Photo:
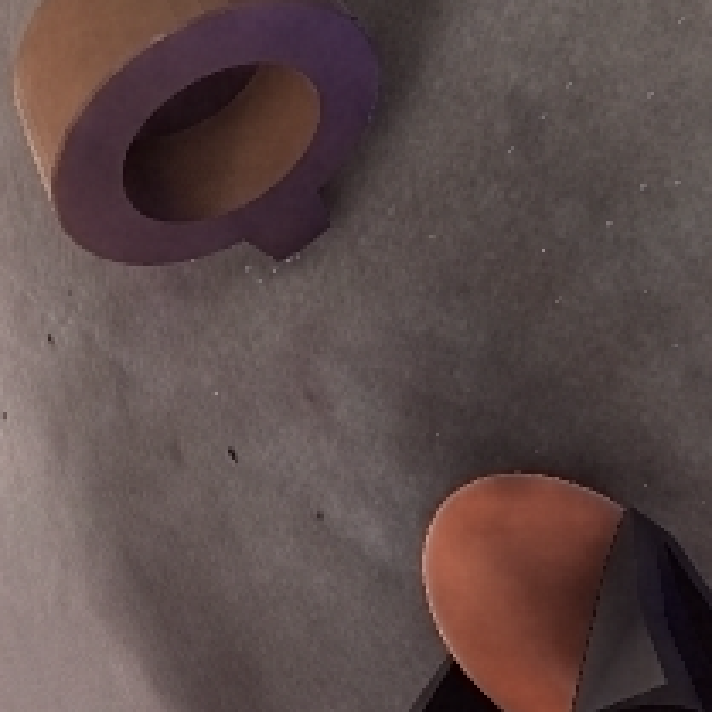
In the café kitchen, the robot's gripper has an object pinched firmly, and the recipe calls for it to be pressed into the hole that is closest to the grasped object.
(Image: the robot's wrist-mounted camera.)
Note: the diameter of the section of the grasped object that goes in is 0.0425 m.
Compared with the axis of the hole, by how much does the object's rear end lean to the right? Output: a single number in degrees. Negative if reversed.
10.2
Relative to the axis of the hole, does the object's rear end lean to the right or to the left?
Right
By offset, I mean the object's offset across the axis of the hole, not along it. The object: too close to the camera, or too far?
Too far
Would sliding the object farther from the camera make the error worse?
Yes
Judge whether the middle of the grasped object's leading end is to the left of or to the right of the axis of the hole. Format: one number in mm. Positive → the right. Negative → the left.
0.8
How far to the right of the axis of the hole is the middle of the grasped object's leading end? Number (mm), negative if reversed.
0.8
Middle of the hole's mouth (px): (224, 148)
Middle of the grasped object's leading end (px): (449, 498)
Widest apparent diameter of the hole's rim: 218 px
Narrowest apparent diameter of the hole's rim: 131 px
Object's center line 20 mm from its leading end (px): (526, 573)
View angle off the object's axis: 79.9°
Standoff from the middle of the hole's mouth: 79.2 mm
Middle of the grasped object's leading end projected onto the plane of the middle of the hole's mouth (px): (254, 192)
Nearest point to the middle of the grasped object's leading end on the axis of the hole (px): (434, 484)
